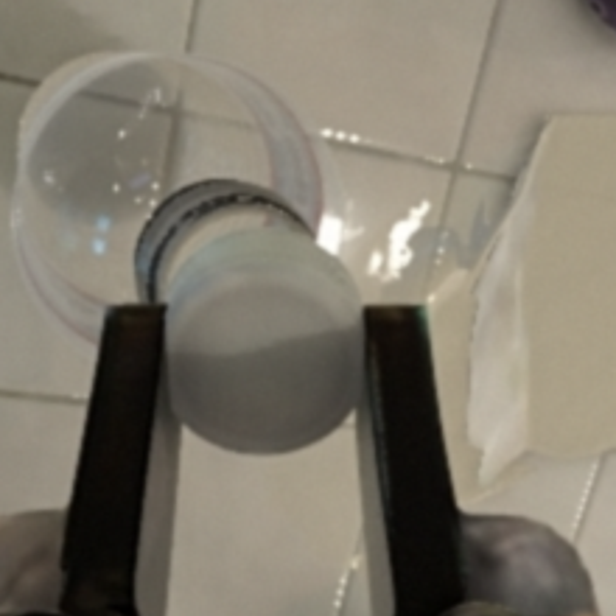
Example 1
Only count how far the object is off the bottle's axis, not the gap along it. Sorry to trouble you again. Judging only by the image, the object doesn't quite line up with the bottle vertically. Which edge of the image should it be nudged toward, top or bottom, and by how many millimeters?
Top, 2 mm
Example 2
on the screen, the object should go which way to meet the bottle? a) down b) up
b
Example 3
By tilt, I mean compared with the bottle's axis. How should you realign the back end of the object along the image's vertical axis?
Tilt it up
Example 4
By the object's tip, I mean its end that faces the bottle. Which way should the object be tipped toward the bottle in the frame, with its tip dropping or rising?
dropping
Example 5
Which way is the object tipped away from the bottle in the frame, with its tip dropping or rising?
rising
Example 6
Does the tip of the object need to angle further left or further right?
Further left
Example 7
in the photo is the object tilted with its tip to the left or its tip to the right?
right
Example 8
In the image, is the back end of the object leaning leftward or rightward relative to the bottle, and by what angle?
Leftward, 15°
